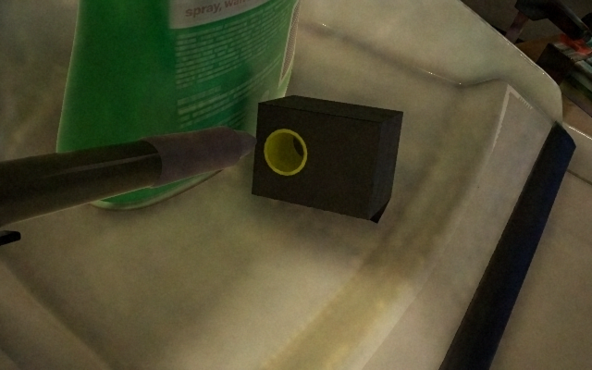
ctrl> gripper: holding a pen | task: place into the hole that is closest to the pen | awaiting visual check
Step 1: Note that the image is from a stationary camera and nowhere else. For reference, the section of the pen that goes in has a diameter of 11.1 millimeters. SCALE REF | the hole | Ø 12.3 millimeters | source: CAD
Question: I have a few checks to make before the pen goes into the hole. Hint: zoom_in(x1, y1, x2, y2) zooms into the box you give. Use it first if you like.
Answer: zoom_in(150, 60, 340, 250)
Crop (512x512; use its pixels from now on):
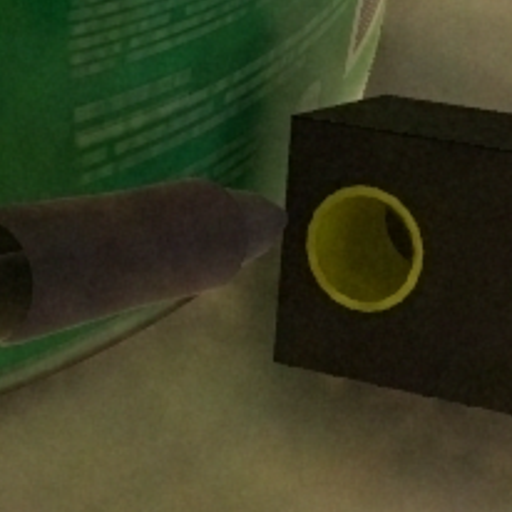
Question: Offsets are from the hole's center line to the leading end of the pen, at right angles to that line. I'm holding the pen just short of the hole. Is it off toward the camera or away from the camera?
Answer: It's off away from the camera.
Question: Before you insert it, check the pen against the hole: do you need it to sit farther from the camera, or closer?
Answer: Closer
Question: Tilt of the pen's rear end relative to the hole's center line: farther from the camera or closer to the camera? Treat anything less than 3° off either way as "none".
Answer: none
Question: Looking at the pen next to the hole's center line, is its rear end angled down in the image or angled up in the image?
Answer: Up
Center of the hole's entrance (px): [363, 249]
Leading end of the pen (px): [277, 218]
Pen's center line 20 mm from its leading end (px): [174, 240]
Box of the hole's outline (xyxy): [314, 194, 414, 302]
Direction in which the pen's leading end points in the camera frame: [0.42, -0.17, 0.89]
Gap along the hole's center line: 14 mm
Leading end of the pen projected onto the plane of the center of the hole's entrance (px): [334, 198]
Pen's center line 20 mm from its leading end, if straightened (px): [180, 251]
